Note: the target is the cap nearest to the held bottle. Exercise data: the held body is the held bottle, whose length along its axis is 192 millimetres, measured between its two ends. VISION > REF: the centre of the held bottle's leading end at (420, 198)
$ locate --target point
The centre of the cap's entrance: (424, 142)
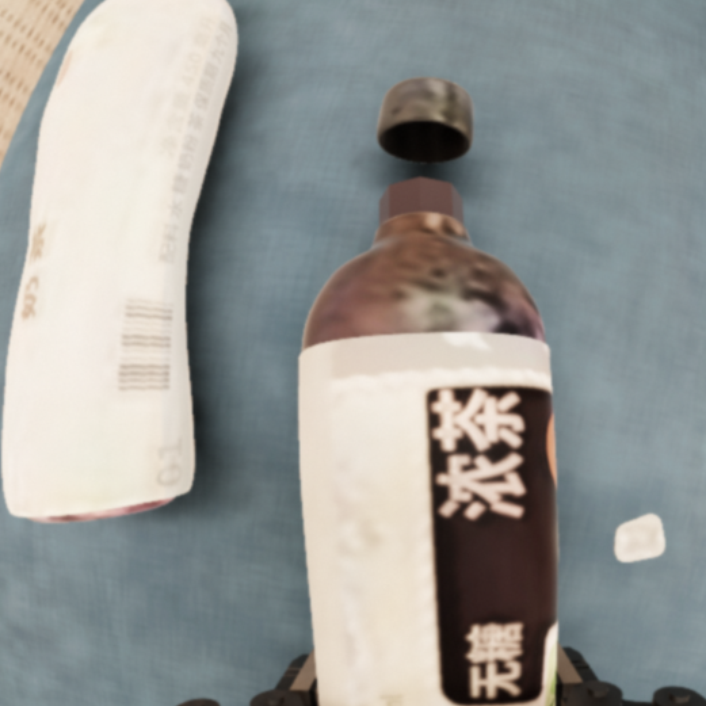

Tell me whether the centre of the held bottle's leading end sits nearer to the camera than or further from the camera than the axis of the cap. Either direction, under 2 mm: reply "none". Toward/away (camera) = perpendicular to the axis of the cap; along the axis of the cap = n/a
none
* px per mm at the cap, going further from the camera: 1.7

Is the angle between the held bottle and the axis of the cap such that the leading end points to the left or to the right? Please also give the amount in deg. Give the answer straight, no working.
left, 5 deg
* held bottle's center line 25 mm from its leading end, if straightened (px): (413, 276)

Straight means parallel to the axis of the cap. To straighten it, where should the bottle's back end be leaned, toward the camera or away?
It should be leaned away from the camera.

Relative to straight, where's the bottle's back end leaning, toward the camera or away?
It's leaning toward the camera.

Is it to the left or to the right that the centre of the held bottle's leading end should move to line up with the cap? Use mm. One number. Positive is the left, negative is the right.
0.5

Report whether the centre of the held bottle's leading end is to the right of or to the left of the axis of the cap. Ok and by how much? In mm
right, 0.5 mm
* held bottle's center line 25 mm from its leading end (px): (422, 272)
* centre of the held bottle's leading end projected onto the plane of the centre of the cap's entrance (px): (426, 142)
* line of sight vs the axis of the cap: 57 deg
